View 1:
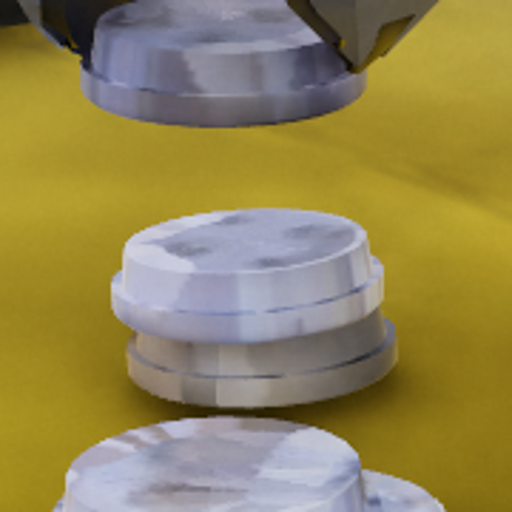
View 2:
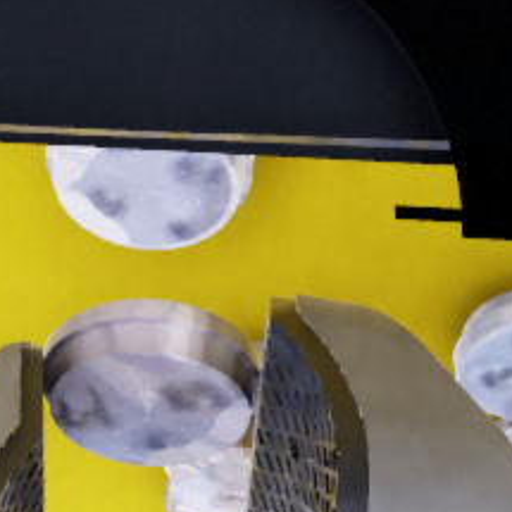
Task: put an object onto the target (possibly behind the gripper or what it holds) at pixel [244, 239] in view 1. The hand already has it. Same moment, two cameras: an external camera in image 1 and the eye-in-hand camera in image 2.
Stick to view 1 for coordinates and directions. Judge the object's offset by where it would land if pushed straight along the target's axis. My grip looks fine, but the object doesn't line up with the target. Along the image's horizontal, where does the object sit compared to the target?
To the left of it.

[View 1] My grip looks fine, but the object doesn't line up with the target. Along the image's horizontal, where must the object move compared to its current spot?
To the right of it.

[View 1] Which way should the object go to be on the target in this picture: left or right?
right

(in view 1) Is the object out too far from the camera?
No

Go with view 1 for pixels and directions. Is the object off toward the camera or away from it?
toward

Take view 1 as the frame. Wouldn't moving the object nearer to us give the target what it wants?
No

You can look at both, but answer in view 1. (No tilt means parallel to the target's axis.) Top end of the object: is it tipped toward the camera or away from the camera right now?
toward

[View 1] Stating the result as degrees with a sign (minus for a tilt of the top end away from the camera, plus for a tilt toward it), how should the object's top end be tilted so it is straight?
-2°

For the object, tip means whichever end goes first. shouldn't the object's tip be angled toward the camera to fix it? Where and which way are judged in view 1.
yes

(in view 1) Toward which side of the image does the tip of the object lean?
Left

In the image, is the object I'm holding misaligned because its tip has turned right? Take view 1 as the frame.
No
